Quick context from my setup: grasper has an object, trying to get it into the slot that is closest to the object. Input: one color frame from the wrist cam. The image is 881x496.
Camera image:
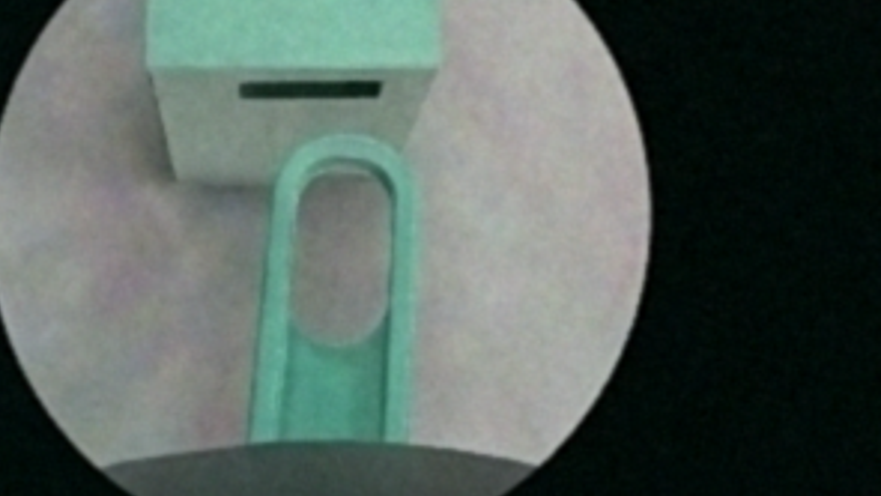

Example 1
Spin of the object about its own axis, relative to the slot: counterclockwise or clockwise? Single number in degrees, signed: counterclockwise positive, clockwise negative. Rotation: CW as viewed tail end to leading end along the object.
+2

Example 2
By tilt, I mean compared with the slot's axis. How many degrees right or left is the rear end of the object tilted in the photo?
6° left.

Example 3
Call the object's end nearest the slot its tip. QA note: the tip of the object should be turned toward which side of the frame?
Left

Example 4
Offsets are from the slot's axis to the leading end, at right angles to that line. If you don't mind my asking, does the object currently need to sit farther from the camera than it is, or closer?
farther

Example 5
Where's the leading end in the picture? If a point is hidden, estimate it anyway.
(348, 138)

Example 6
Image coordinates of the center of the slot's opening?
(311, 90)

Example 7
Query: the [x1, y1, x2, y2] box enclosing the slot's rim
[238, 80, 385, 99]

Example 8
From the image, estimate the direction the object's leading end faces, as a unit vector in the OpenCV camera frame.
[0.06, -0.93, 0.35]

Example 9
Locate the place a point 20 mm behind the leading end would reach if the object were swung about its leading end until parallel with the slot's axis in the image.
(353, 278)

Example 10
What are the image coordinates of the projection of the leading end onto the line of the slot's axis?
(312, 154)

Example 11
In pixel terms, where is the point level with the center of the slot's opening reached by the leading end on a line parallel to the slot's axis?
(346, 71)

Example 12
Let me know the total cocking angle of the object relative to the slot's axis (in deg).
6
